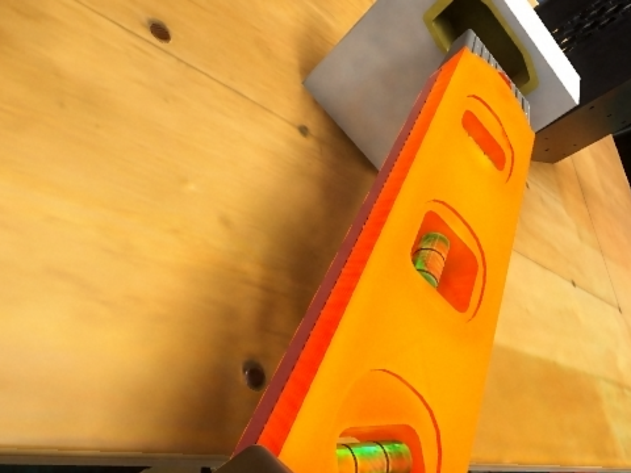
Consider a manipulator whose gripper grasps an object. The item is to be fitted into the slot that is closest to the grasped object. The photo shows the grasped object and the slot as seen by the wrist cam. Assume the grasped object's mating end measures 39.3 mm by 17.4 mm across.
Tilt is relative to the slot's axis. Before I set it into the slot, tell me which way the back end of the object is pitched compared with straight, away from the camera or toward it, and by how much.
Away from the camera by 4°

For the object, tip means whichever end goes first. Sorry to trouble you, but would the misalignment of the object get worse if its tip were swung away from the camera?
No

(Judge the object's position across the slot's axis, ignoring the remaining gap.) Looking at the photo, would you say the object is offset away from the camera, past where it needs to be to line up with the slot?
Yes

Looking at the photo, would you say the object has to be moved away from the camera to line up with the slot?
No

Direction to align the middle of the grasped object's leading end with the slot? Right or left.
left

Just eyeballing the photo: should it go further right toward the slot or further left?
It should go further left.

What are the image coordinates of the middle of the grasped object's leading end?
[492, 73]

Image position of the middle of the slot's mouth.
[482, 50]

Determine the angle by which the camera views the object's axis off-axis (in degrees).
24°

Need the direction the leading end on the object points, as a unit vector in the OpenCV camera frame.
[0.35, -0.71, 0.61]

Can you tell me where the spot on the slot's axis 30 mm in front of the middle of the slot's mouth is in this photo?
[470, 76]

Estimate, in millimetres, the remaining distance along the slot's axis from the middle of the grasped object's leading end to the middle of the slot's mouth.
6.0 mm

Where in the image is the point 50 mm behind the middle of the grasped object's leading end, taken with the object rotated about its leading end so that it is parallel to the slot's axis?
[473, 125]

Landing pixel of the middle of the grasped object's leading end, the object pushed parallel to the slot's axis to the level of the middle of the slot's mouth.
[494, 68]
